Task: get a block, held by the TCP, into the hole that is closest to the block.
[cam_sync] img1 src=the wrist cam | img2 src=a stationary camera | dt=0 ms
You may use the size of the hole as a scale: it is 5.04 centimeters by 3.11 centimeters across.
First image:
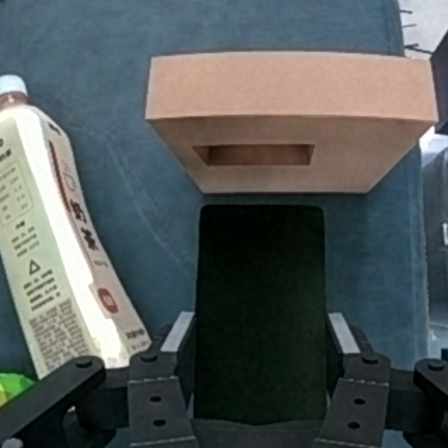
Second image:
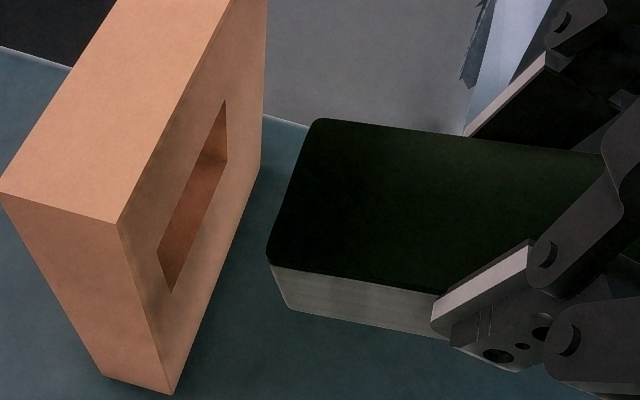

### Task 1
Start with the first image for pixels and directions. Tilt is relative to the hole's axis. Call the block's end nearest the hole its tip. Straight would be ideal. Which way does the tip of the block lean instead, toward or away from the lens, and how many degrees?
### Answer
Away from the lens, 12°
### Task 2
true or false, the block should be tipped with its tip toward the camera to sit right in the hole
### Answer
true
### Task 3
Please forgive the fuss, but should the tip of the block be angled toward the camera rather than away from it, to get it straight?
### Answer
Yes
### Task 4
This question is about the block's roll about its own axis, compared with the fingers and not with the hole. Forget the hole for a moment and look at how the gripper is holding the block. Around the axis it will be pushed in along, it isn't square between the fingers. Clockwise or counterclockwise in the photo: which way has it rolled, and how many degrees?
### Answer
clockwise, 2 degrees
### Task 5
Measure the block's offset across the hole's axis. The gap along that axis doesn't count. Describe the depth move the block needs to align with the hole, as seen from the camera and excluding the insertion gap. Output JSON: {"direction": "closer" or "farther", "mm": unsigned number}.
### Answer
{"direction": "farther", "mm": 1.9}
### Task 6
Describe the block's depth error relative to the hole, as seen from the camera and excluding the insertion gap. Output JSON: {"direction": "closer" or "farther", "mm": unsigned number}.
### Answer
{"direction": "closer", "mm": 1.9}
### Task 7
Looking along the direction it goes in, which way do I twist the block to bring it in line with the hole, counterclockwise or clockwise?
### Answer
Twist it 3° counterclockwise.
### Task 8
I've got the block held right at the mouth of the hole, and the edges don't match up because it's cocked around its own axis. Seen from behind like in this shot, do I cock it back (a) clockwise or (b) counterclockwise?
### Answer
b
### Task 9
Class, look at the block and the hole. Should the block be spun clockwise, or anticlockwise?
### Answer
anticlockwise
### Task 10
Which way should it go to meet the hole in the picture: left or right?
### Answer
Left
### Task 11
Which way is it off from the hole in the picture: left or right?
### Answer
Right
